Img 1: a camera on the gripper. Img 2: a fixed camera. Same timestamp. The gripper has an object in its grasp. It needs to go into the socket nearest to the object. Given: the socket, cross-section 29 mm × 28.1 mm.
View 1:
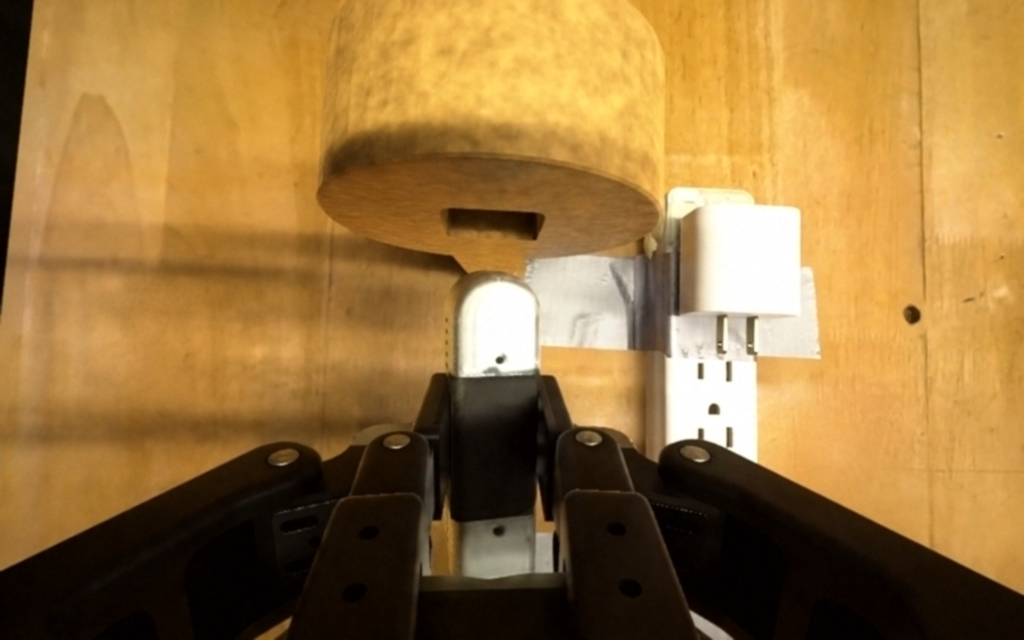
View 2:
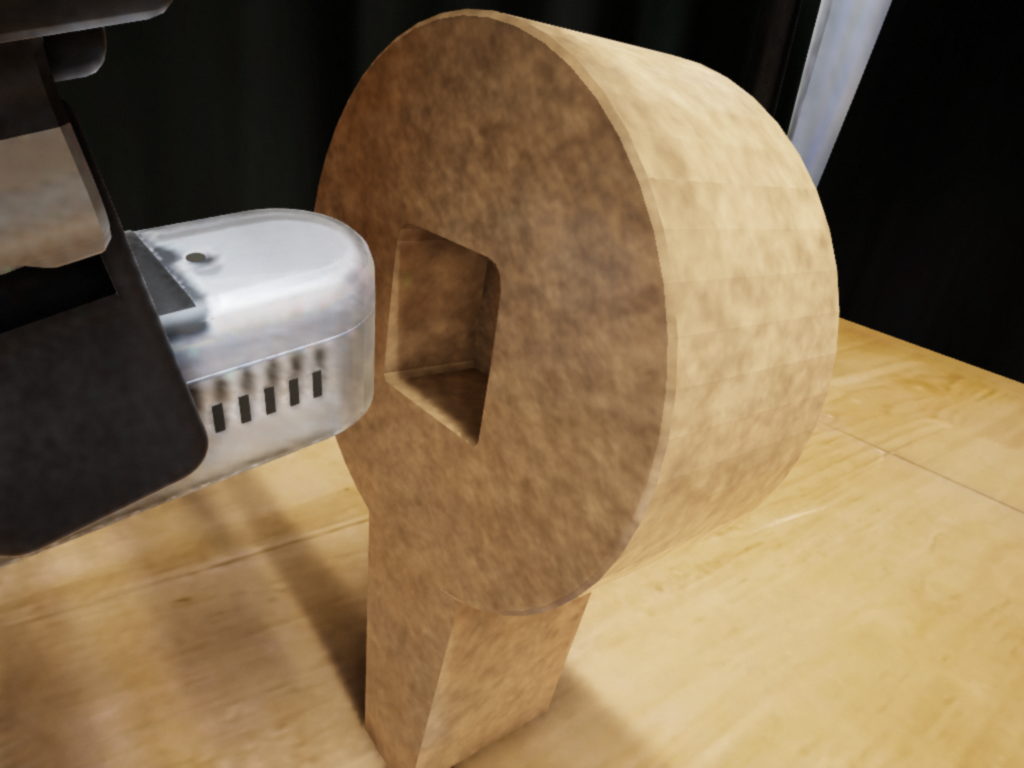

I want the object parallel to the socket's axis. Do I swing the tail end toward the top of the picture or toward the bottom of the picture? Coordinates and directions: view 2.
up
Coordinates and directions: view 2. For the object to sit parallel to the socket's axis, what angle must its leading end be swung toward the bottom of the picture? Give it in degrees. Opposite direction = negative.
10.5
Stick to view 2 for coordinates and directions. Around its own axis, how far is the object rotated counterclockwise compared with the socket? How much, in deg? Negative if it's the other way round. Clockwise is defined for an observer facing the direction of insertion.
-9.9
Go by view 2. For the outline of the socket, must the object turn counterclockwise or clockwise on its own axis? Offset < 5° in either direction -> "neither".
counterclockwise
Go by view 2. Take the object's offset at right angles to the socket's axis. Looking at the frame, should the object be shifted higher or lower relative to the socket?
Lower
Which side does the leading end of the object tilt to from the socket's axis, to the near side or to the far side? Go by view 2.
near side
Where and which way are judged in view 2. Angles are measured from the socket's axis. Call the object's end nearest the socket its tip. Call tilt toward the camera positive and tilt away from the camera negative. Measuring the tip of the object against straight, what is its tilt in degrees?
+2.4°
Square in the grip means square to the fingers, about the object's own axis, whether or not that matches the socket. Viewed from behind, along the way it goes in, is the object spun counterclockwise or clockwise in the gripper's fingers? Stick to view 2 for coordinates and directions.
clockwise
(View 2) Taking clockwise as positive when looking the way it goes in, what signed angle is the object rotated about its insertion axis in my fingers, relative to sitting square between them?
10.3°
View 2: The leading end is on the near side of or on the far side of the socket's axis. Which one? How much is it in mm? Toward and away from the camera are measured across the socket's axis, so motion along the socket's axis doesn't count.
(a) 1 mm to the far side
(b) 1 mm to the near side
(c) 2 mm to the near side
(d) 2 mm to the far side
c
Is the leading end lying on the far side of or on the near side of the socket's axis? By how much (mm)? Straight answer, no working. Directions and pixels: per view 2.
near side, 2 mm
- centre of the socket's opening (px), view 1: (492, 226)
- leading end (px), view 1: (491, 270)
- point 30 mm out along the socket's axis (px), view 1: (488, 331)
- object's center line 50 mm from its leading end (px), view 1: (489, 449)
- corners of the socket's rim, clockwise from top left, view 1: (436, 207), (548, 212), (536, 240), (447, 236)
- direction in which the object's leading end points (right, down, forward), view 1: [0.01, -0.99, -0.11]
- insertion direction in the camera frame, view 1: [0.03, -1.00, 0.07]
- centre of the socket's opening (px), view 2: (436, 329)
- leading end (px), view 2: (362, 303)
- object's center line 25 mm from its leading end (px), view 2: (185, 354)
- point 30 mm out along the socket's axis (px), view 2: (248, 350)
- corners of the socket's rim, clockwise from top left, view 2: (398, 217), (506, 265), (477, 449), (383, 379)
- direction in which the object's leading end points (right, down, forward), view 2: [0.75, -0.31, 0.58]
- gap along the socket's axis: 14 mm
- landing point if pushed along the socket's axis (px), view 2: (440, 297)
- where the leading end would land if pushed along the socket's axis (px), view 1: (493, 220)
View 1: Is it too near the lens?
Yes
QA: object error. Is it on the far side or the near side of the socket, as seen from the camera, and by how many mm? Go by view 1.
Near side, 5 mm
